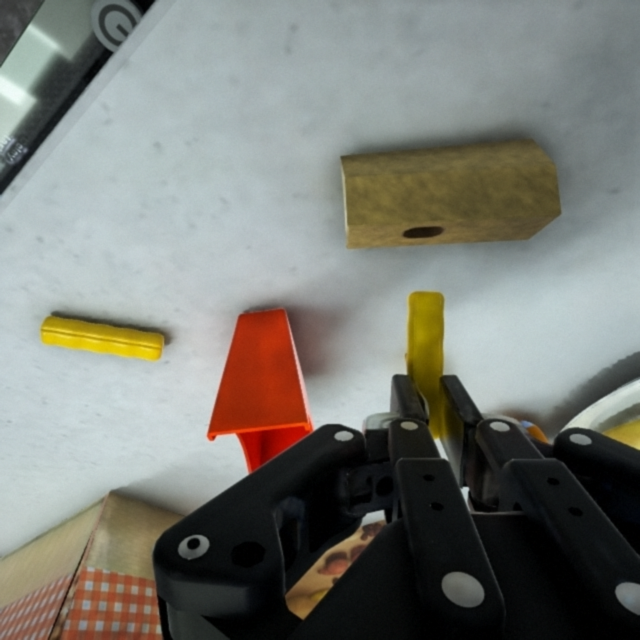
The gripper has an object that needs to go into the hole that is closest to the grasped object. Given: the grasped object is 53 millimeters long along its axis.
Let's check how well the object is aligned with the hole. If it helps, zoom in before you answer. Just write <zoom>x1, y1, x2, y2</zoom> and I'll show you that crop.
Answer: <zoom>310, 160, 550, 400</zoom>
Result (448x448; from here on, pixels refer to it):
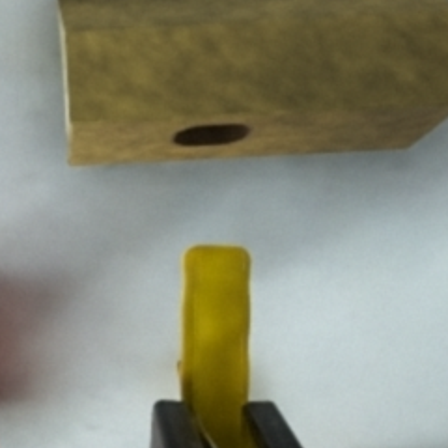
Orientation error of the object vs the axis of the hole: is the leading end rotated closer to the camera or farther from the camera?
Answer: closer
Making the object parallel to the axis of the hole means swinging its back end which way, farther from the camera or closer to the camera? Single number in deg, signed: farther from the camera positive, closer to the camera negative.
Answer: -6
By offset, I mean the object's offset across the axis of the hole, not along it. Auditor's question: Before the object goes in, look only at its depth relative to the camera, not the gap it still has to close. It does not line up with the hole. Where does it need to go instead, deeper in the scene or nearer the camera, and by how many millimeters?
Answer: Nearer the camera, 8.4 mm
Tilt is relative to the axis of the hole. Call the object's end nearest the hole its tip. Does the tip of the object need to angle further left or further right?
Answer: Further left
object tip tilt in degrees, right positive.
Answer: 5
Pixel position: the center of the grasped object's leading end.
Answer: x=215, y=245
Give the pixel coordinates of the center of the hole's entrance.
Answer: x=211, y=135
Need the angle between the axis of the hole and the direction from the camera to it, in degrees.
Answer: 72°
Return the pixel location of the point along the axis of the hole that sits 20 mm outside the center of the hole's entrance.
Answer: x=218, y=238
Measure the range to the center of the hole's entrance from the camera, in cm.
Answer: 16.9 cm
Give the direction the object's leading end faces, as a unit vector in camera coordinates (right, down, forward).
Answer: [0.02, -1.00, 0.02]
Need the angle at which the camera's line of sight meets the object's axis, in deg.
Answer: 85°
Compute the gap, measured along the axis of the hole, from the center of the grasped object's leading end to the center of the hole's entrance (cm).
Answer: 1.96 cm
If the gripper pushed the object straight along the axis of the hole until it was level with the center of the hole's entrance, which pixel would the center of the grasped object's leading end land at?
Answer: x=208, y=149
